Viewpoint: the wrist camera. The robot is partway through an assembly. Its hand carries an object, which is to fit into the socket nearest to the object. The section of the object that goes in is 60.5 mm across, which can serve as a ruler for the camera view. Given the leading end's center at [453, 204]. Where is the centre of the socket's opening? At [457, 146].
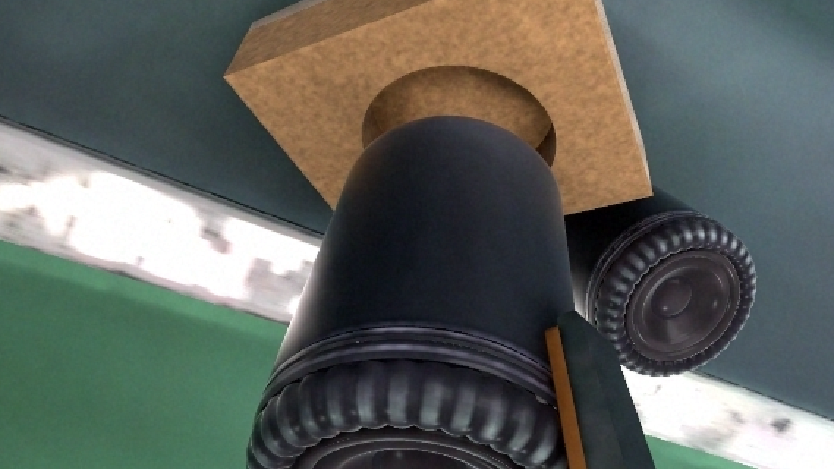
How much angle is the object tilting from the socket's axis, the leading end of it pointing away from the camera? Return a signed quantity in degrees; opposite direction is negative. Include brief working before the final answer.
Leading end at [453, 204]
50 mm back along its center line: [435, 340]
If it were straight, that would be at [435, 364]
The difference has a component of 20.3 px nearer to the camera
At about 2.23 px/mm, that's 20.3 / 2.23 = 9.1 mm
Its back end leans asin(9.1 / 50) = 10° that way, so its leading end points further from the camera
Answer: 10

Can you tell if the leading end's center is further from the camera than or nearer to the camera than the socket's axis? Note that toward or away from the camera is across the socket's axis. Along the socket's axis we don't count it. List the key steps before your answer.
Leading end at [453, 204], socket at [457, 146]
Gap along the axis ≈ 28.7 mm
Pushed straight in, it lands at [460, 136]
Its miss has a component of 10.6 px nearer to the camera
Scale that way ≈ 2.37 px/mm
Offset = 10.6 / 2.37 = 4.5 mm
Answer: Nearer

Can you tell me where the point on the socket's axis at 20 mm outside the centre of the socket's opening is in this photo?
[452, 192]

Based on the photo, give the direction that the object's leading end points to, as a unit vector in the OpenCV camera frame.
[0.08, -0.60, 0.80]
